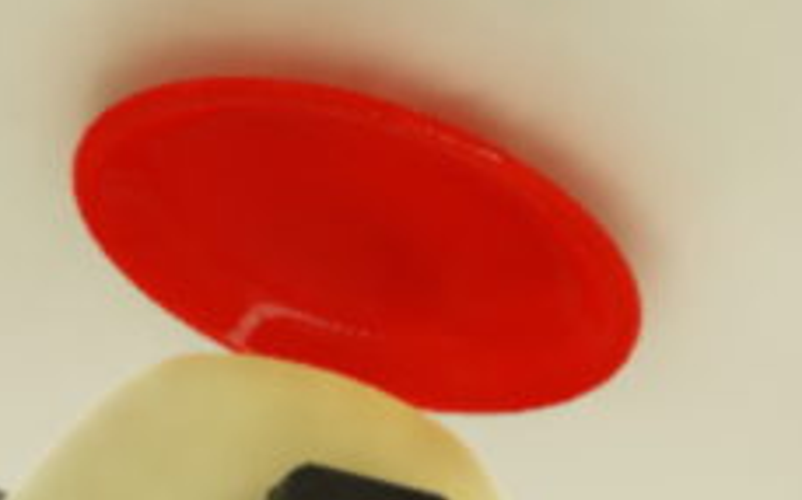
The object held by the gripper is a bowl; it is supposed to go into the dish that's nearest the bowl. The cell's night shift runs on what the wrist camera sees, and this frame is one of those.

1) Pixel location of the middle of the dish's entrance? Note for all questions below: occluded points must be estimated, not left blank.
[338, 277]
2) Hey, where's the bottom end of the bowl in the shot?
[329, 399]
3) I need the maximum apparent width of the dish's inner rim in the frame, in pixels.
528 px
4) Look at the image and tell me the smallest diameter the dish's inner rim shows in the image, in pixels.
248 px
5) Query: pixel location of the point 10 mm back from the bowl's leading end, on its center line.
[310, 458]
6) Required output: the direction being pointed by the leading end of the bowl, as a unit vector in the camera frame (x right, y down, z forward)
[0.32, -0.90, 0.28]
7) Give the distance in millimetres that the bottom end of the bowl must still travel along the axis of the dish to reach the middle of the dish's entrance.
23 mm
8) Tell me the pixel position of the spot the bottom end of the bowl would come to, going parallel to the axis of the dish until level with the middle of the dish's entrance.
[369, 277]
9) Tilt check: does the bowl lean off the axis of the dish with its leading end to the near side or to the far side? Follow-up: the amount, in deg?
Near side, 5°
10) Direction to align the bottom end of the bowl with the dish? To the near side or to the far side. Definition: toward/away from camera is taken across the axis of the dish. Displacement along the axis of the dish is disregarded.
Far side
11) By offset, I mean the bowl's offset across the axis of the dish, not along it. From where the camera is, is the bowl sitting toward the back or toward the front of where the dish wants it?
front
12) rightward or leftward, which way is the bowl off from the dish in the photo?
rightward
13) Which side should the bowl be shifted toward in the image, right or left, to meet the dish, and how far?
Left, 5 mm
